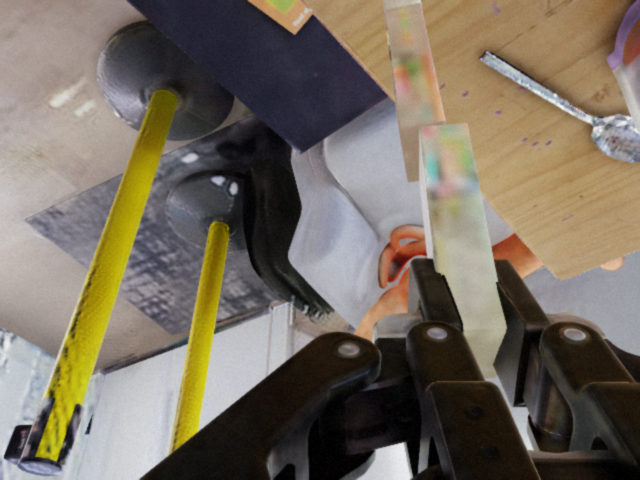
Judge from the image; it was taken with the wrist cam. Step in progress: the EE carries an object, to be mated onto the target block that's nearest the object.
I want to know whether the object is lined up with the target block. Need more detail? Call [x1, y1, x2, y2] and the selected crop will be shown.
[280, 50, 640, 410]
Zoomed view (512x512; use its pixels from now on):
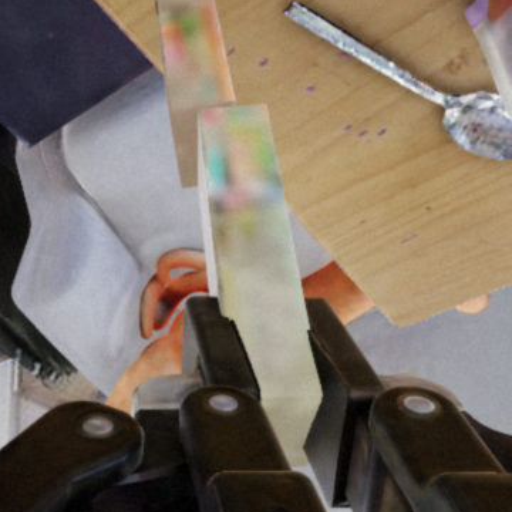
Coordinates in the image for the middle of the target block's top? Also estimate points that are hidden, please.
(207, 147)
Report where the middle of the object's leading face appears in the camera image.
(230, 147)
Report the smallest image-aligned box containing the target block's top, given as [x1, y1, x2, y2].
[167, 99, 243, 190]
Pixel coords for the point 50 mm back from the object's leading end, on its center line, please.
(257, 319)
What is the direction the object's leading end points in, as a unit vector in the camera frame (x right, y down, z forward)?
[0.03, -0.76, 0.65]
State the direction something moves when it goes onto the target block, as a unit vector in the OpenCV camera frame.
[0.01, -0.75, 0.66]
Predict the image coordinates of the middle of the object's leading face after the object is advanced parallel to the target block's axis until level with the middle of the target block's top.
(229, 141)
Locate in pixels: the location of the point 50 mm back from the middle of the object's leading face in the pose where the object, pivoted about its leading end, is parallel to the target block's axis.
(261, 318)
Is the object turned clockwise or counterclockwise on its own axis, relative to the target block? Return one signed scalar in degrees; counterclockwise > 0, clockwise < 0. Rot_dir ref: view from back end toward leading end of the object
-6
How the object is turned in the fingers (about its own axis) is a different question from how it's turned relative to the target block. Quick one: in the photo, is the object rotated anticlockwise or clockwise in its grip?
It's rotated anticlockwise in its grip.
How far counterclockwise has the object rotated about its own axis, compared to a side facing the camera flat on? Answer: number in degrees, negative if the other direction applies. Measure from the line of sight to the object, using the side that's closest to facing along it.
-8
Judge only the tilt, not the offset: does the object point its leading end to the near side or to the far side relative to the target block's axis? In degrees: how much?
0 degrees
